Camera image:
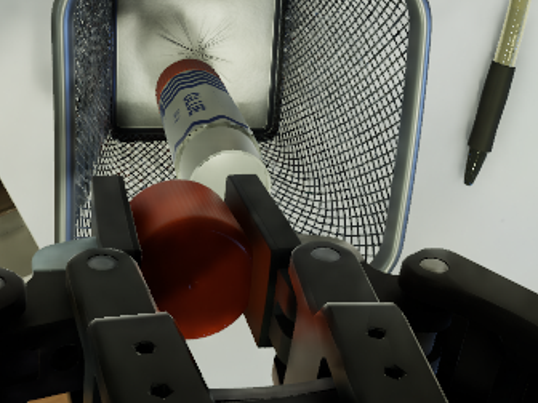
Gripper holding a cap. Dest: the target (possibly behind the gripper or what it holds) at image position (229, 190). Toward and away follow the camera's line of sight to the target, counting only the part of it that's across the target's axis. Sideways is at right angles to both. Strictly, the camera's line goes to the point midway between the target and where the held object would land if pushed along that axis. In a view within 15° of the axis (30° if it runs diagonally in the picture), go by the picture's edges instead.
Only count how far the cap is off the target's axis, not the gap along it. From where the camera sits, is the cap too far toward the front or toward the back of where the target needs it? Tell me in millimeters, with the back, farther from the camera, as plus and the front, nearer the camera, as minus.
-11.0 mm
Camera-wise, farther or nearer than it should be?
Nearer
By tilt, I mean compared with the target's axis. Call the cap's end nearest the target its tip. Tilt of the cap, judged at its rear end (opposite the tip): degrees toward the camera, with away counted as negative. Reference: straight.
3°
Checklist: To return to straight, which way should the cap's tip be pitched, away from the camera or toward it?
The tip should be pitched 3° toward the camera.
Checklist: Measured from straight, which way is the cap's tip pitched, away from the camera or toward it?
The tip is pitched 3° away from the camera.
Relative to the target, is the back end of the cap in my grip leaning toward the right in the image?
Yes
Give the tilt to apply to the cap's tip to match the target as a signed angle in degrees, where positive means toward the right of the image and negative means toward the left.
+5°
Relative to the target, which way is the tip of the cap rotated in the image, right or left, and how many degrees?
Left, 5 degrees
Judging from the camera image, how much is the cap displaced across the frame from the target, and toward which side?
16.3 mm toward the left
